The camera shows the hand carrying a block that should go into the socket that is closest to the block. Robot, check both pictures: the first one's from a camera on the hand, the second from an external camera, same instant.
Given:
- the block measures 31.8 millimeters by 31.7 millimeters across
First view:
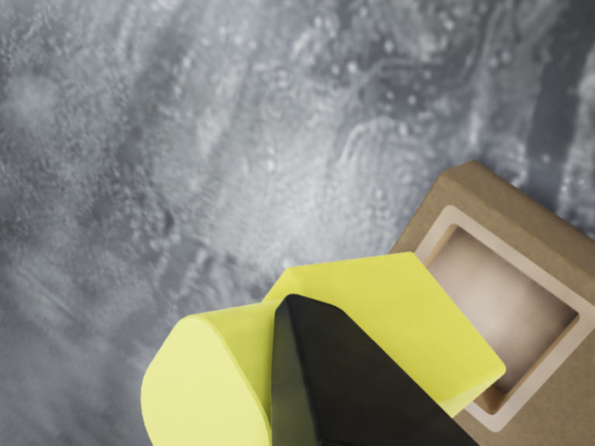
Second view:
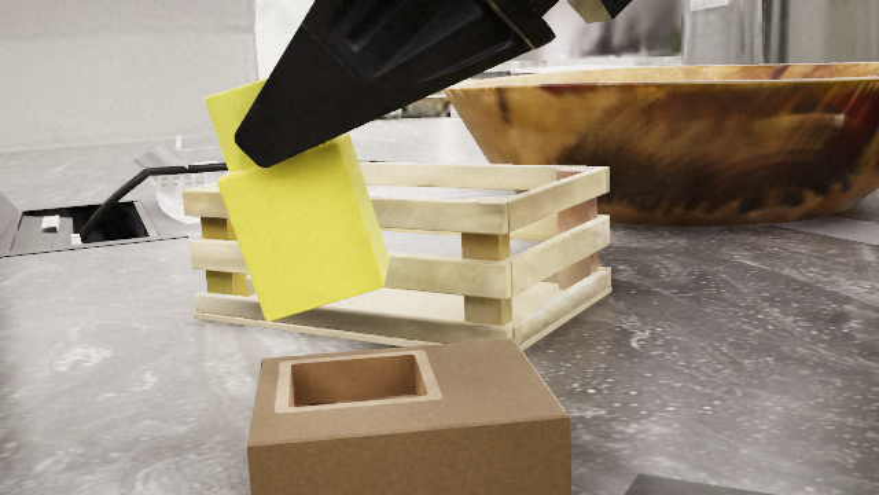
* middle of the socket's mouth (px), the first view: (472, 320)
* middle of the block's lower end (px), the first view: (411, 351)
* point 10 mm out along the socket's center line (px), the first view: (459, 334)
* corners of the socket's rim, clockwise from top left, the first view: (452, 220), (583, 316), (492, 417), (381, 324)
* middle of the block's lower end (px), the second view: (331, 289)
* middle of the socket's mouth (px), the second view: (355, 378)
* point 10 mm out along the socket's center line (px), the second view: (353, 344)
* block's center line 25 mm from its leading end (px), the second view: (301, 201)
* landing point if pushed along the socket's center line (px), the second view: (337, 382)
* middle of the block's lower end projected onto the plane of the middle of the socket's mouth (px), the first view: (451, 312)
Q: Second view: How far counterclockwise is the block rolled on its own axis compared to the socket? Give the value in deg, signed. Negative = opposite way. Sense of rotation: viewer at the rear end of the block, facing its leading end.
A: -7
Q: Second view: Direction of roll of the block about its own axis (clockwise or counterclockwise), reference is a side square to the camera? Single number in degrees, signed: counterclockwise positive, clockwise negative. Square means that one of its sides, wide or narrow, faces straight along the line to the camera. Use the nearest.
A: -10
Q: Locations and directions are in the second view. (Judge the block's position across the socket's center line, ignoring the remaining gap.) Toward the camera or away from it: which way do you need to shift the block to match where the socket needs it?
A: Away
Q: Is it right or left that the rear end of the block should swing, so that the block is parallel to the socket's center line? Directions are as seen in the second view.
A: right
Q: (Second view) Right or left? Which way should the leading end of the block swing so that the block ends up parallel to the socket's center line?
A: left
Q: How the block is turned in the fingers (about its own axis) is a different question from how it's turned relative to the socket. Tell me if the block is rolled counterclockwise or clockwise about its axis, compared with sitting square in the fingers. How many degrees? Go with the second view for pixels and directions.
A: 1° clockwise
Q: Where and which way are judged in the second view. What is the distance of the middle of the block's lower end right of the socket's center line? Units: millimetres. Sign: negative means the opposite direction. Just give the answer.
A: -5.1
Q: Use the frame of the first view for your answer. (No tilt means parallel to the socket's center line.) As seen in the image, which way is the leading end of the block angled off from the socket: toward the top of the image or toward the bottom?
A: bottom
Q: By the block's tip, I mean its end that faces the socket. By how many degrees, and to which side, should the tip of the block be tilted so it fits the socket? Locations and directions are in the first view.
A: 12° to the left
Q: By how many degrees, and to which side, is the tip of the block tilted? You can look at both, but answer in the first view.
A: 12° to the right
